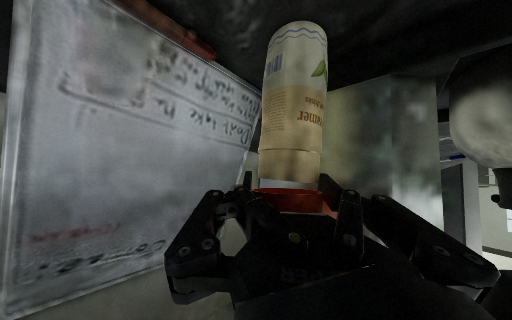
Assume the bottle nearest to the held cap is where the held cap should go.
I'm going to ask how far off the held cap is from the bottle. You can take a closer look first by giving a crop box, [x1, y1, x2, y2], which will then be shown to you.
[220, 120, 360, 260]
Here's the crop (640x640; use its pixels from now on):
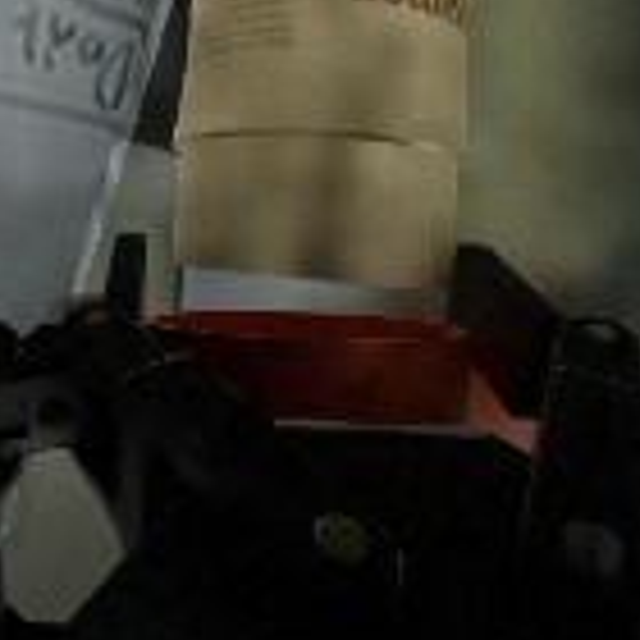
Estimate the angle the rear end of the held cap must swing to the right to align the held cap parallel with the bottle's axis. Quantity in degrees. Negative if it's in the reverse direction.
-4
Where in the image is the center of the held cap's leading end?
[299, 321]
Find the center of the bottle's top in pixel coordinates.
[303, 275]
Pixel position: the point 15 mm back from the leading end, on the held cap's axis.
[299, 387]
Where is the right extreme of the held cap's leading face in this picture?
[470, 328]
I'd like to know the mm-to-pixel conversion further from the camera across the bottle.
0.1
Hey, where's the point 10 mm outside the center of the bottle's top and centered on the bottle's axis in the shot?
[301, 314]
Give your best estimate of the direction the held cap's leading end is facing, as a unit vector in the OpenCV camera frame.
[0.02, -0.99, 0.11]
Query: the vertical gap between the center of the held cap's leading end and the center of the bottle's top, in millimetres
10.6 mm
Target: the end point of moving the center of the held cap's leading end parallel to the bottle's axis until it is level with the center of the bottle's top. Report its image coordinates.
[302, 276]
